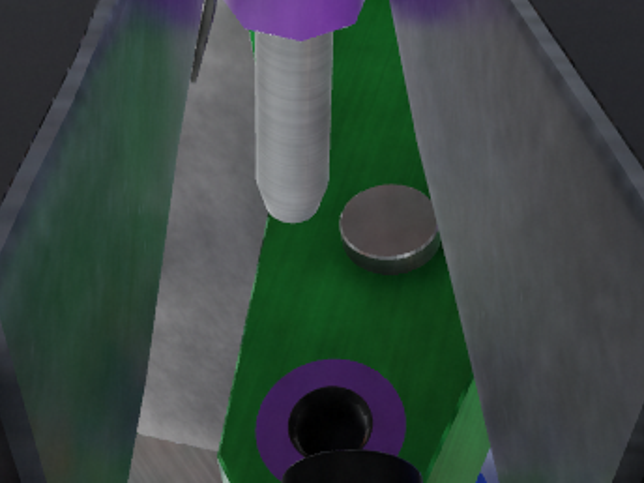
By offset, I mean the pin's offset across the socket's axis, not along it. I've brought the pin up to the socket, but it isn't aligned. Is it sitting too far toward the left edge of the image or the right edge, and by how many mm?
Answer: The right edge, 0.6 mm
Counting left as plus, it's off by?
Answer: -0.6 mm
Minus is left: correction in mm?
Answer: -0.6 mm
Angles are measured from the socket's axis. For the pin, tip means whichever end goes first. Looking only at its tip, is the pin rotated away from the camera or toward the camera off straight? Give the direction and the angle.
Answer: Away from the camera, 6°
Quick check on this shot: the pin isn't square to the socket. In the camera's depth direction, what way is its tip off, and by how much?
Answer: Away from the camera, 6°
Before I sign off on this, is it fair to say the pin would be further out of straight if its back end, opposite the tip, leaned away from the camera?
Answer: No
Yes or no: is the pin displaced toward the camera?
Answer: No
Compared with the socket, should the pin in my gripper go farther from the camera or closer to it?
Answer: It should go closer to the camera.
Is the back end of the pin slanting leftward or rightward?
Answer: It slants rightward.
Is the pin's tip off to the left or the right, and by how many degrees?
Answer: The left, 9°
